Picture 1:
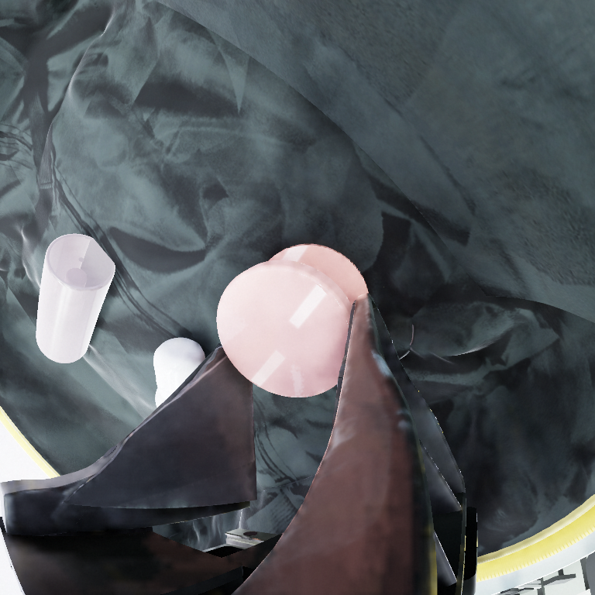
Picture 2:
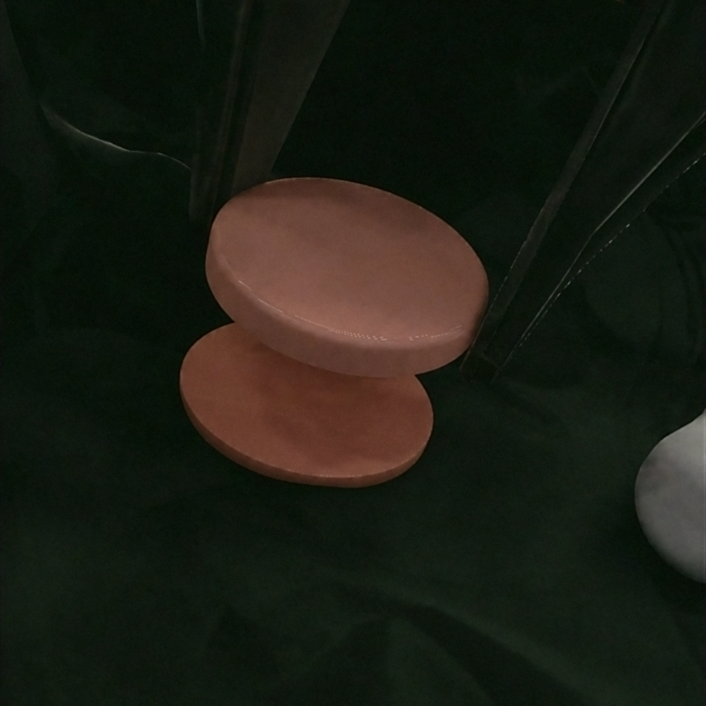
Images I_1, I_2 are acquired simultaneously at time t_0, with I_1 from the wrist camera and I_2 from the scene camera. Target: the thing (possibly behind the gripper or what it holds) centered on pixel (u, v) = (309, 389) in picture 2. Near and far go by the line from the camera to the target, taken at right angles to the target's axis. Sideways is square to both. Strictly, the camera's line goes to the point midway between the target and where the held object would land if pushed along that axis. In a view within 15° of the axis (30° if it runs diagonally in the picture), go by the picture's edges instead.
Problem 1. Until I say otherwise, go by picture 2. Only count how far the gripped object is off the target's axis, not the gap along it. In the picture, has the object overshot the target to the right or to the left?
It has overshot to the right.

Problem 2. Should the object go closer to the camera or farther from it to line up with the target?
Farther

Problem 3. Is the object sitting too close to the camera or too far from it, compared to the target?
Too close

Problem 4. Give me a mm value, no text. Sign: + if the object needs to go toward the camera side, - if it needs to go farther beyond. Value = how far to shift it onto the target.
-2.9

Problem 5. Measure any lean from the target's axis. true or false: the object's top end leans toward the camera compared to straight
true

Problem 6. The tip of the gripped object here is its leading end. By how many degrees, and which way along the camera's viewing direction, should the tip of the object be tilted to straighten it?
4.7° toward the camera
